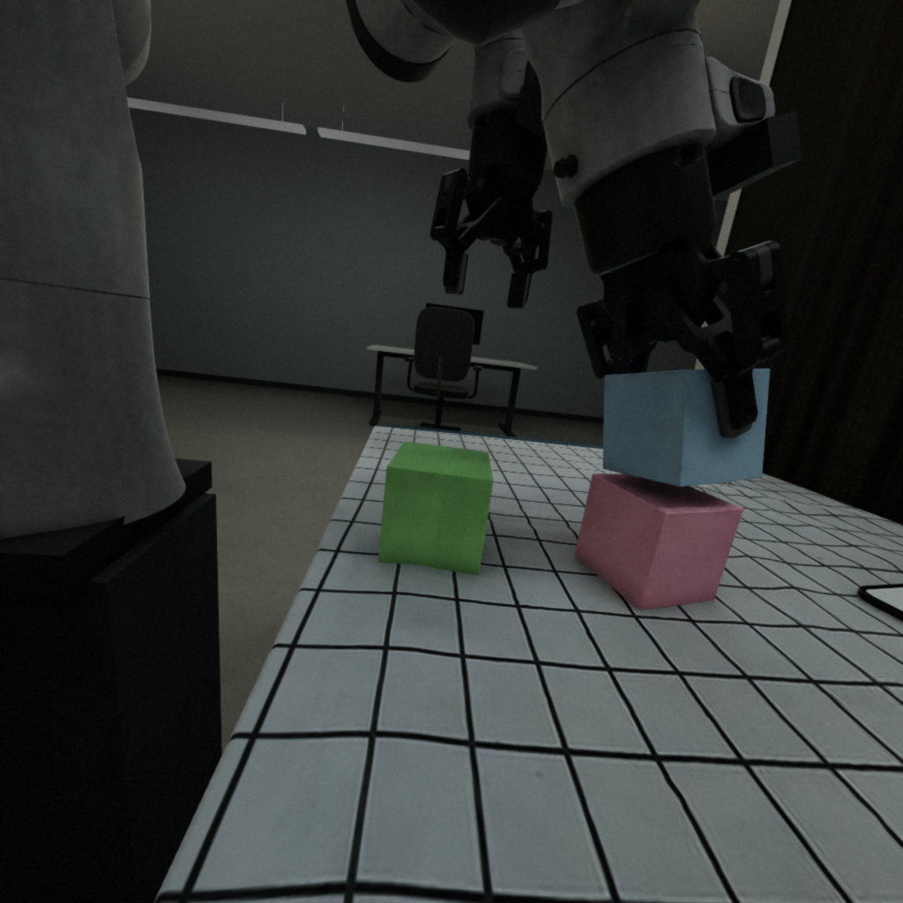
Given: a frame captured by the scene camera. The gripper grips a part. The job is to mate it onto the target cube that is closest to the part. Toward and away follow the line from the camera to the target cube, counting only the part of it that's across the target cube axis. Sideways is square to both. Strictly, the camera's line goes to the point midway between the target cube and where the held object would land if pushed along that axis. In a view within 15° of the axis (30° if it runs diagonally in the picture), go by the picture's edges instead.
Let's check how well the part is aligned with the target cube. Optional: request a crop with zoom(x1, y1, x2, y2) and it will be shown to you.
zoom(560, 290, 900, 630)
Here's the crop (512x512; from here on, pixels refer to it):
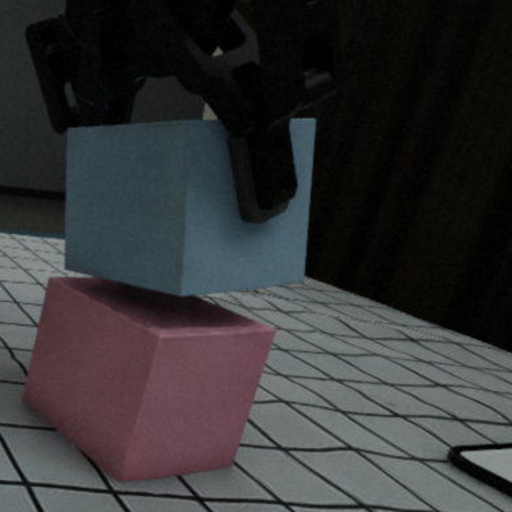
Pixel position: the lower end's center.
(176, 276)
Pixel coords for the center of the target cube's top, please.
(155, 301)
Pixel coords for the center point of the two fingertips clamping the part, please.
(188, 210)
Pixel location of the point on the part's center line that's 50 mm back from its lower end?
(180, 170)
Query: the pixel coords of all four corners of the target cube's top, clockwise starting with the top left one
(47, 276), (152, 276), (279, 330), (160, 334)
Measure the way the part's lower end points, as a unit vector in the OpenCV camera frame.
[0.03, 0.99, 0.14]
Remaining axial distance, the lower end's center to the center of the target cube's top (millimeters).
13 mm
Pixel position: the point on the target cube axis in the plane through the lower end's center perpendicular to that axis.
(162, 275)
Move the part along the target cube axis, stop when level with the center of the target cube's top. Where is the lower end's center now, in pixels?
(169, 302)
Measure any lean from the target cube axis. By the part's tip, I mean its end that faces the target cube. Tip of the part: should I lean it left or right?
Left.
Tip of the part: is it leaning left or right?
Right.
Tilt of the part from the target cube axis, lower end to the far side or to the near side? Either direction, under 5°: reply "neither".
neither
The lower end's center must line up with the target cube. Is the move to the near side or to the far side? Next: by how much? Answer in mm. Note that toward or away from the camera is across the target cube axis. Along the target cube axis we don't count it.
Can't tell exactly from this view: somewhere between 7 mm to the near side and 4 mm to the far side. I'd look again from closer, or from another side.
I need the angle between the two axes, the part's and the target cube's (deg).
11°
